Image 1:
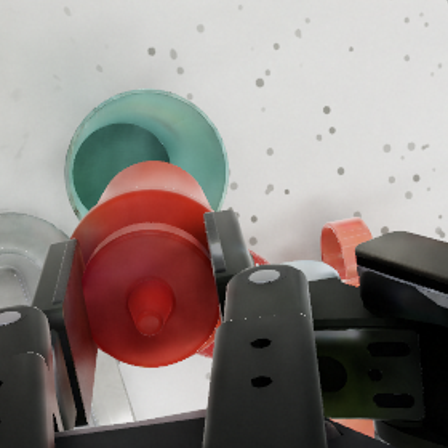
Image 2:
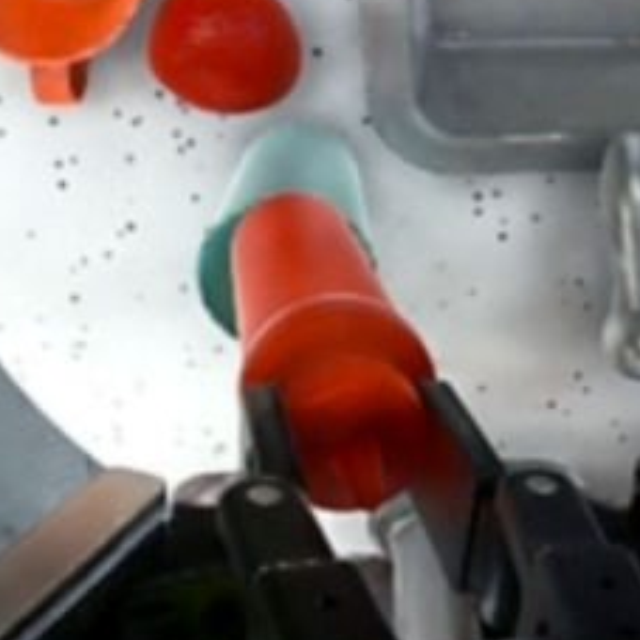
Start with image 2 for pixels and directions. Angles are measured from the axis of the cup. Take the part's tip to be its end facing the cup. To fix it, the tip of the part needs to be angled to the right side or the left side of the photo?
It needs to be angled to the right side.
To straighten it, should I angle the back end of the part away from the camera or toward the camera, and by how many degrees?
Away from the camera, 7 degrees
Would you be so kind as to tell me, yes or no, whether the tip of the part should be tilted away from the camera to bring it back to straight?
No
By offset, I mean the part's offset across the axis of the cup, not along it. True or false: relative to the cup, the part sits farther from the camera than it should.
False
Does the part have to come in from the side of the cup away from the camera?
No
